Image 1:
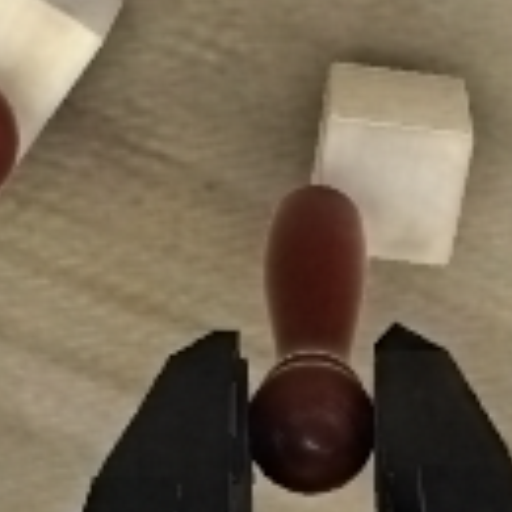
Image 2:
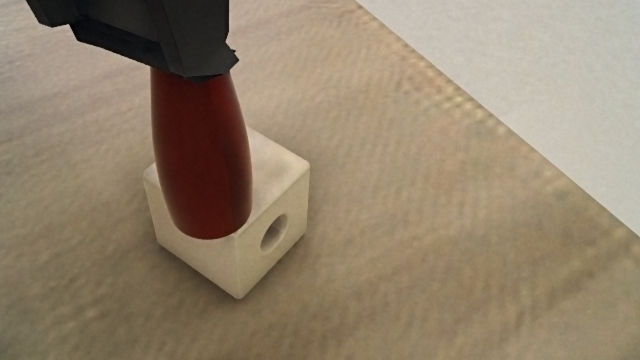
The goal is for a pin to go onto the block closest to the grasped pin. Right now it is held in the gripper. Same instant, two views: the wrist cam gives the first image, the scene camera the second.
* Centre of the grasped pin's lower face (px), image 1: [316, 225]
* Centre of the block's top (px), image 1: [389, 195]
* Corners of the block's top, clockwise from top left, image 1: [326, 117], [475, 136], [449, 269], [306, 252]
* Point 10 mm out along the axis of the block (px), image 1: [392, 221]
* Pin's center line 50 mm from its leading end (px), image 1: [312, 373]
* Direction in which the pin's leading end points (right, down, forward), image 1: [0.00, -0.29, 0.96]
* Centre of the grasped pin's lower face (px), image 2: [211, 209]
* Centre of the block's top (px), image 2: [227, 166]
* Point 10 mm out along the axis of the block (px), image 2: [226, 136]
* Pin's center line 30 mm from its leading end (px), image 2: [195, 105]
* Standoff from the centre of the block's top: 2 mm
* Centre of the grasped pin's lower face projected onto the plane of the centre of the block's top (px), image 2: [212, 215]
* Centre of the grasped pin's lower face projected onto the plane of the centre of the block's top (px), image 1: [316, 219]
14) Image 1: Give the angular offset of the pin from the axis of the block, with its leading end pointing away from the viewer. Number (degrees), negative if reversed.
3.3
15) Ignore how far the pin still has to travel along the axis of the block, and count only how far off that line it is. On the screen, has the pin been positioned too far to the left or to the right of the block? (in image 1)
It has been positioned too far to the left.
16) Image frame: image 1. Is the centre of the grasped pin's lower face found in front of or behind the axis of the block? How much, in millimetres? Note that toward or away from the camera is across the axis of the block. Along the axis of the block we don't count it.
Behind, 5 mm
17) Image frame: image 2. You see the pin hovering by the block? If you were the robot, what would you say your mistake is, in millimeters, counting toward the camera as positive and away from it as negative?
+15 mm
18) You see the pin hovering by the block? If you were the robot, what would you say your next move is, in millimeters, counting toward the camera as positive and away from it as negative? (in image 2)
-15 mm
